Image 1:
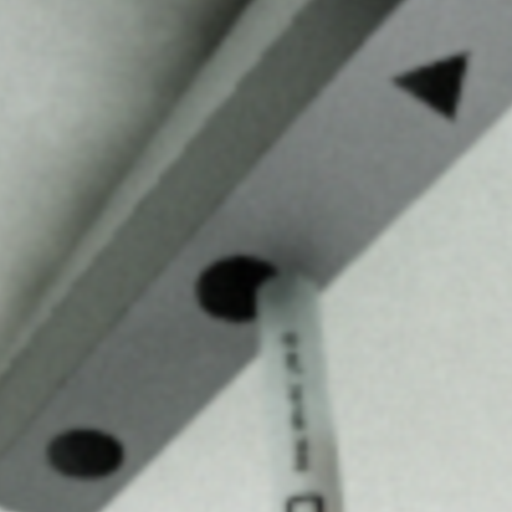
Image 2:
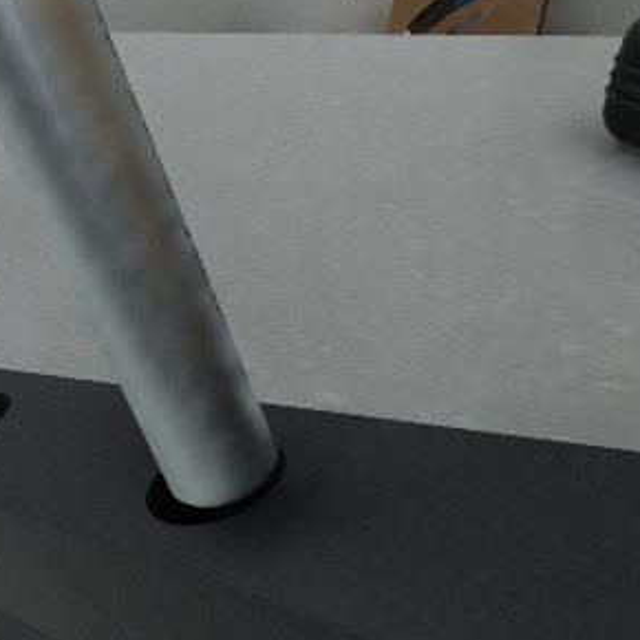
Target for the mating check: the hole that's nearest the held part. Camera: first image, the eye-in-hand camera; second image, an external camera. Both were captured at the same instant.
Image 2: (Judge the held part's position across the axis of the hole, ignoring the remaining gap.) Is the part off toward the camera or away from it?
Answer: toward

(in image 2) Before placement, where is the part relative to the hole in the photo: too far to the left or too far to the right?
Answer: It's too far to the right.

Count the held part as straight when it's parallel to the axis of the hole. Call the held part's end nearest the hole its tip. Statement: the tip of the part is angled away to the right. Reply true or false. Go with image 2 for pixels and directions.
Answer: true

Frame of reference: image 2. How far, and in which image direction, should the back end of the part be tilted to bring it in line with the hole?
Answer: 2° to the right

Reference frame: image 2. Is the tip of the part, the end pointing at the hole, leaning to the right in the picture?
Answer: Yes
